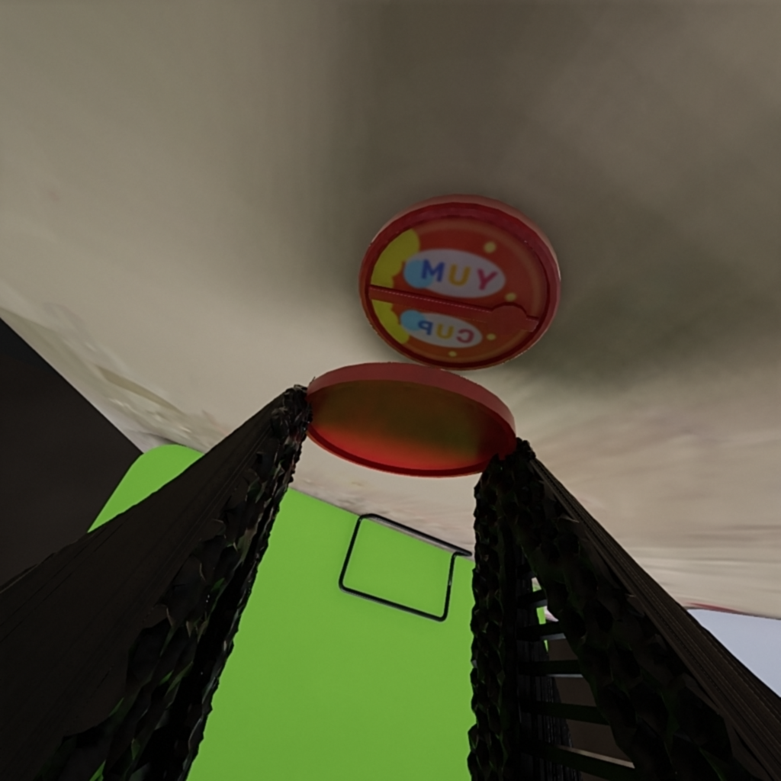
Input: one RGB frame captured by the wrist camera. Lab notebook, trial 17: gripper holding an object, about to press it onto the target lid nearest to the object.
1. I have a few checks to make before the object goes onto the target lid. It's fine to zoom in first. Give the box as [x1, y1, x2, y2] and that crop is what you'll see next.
[260, 130, 660, 530]
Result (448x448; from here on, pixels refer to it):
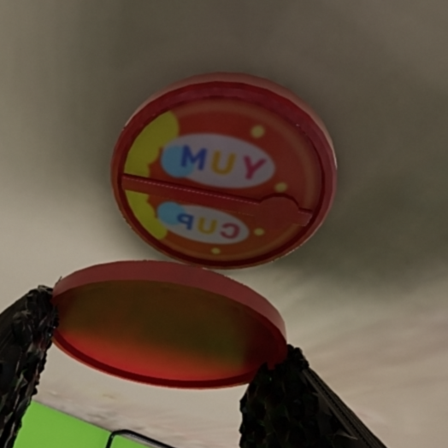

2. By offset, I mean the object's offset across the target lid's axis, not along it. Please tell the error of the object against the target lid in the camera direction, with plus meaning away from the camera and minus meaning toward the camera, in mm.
+13.4 mm

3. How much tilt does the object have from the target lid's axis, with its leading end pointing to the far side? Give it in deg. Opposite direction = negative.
-1

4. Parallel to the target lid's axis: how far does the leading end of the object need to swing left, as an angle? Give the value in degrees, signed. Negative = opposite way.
-6

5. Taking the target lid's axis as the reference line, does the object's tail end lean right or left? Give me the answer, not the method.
right
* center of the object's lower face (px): [161, 331]
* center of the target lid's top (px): [212, 201]
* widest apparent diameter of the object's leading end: 239 px
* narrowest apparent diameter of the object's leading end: 113 px
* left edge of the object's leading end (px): [50, 312]
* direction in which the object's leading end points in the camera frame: [0.15, -0.83, 0.54]
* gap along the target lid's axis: 29.0 mm
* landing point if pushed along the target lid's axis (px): [187, 237]
